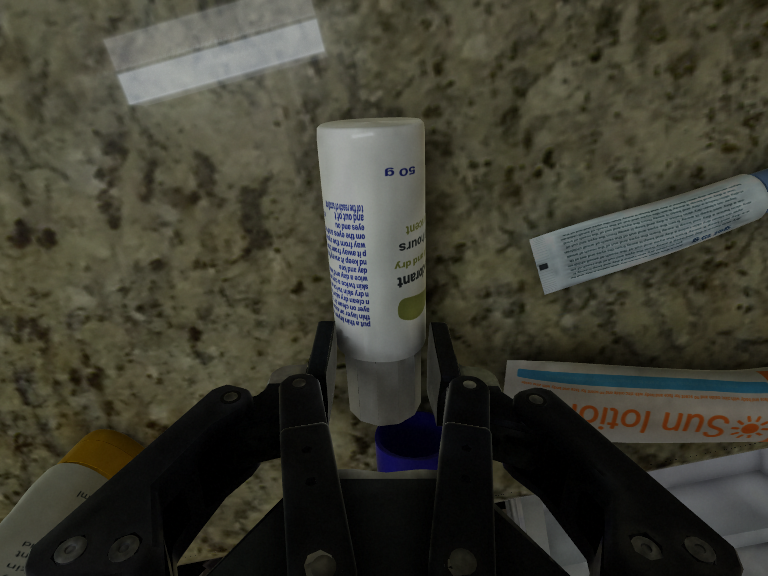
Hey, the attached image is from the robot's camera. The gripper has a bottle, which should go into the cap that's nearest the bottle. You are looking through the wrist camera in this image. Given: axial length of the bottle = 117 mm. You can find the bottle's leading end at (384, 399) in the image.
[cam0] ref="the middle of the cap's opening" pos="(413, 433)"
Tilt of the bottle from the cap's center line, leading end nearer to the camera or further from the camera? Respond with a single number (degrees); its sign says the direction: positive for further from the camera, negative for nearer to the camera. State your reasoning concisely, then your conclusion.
If it were straight, the bottle would be seen about 57° from end-on
It's seen about 49° from end-on
Its tail end leans 57 - 49 = 8° nearer to the camera, so its leading end points further from the camera
=> 8

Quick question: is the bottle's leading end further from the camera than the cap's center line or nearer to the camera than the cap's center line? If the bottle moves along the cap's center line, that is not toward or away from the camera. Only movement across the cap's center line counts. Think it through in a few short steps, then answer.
Leading end at (384, 399), cap at (413, 433)
Gap along the axis ≈ 20.4 mm
Pushed straight in, it lands at (386, 437)
Its miss has a component of 4.1 px nearer to the camera
Scale that way ≈ 1.38 px/mm
Offset = 4.1 / 1.38 = 3.0 mm
=> Nearer

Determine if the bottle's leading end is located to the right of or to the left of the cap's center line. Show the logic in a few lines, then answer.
Leading end at (384, 399), cap at (413, 433)
Gap along the axis ≈ 20.4 mm
Pushed straight in, it lands at (386, 437)
Its miss has a component of 27.9 px to the left
Scale that way ≈ 2.13 px/mm
Offset = 27.9 / 2.13 = 13.1 mm
=> Left

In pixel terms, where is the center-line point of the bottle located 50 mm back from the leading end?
(379, 301)

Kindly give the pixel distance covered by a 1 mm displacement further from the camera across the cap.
1.4

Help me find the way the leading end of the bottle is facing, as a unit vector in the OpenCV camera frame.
[0.04, 0.90, 0.44]

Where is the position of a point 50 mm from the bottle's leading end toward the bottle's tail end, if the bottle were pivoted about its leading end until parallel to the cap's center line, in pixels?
(380, 295)

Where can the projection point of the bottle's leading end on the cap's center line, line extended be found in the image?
(413, 395)

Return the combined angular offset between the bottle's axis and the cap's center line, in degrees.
7°
